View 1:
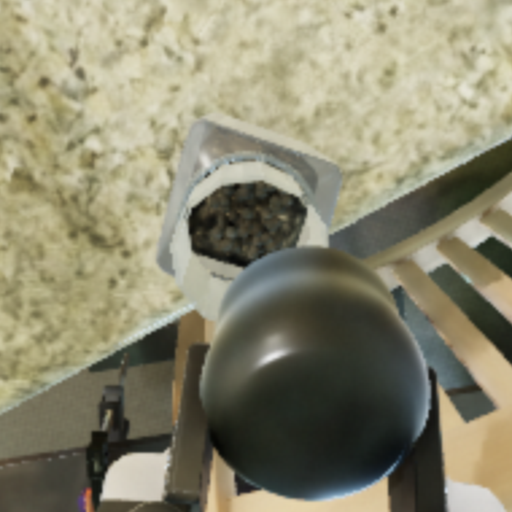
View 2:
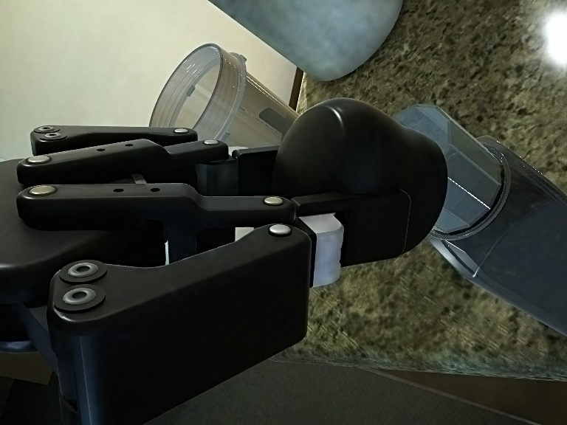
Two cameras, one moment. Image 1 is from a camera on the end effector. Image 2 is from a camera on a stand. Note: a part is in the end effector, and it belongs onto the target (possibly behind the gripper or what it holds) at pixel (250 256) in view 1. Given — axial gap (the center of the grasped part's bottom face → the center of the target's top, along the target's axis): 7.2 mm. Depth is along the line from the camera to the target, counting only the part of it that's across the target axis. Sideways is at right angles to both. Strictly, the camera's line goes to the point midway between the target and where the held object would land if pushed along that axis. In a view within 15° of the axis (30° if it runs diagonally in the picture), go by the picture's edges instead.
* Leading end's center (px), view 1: [306, 331]
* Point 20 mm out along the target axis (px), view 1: [252, 277]
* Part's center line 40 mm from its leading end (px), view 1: [317, 429]
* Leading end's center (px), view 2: [395, 193]
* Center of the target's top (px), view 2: [405, 150]
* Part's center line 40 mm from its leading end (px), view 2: [307, 161]
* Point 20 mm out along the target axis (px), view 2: [372, 126]
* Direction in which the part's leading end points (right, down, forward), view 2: [0.81, 0.24, 0.54]
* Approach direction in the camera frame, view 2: [0.72, 0.37, 0.59]
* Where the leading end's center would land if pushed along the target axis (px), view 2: [406, 201]
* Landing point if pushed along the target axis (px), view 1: [304, 322]

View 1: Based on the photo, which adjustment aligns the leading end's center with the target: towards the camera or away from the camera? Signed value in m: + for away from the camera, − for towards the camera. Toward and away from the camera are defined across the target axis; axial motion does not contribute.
-0.020

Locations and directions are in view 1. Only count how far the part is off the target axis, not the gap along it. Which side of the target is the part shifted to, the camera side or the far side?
The far side, 20 mm.

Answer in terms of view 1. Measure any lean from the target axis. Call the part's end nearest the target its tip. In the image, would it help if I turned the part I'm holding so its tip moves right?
No

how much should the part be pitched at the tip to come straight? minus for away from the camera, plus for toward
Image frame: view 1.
-9°

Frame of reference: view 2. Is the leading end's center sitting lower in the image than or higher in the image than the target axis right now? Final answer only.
Lower

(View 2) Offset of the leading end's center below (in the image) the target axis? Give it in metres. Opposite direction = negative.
0.015
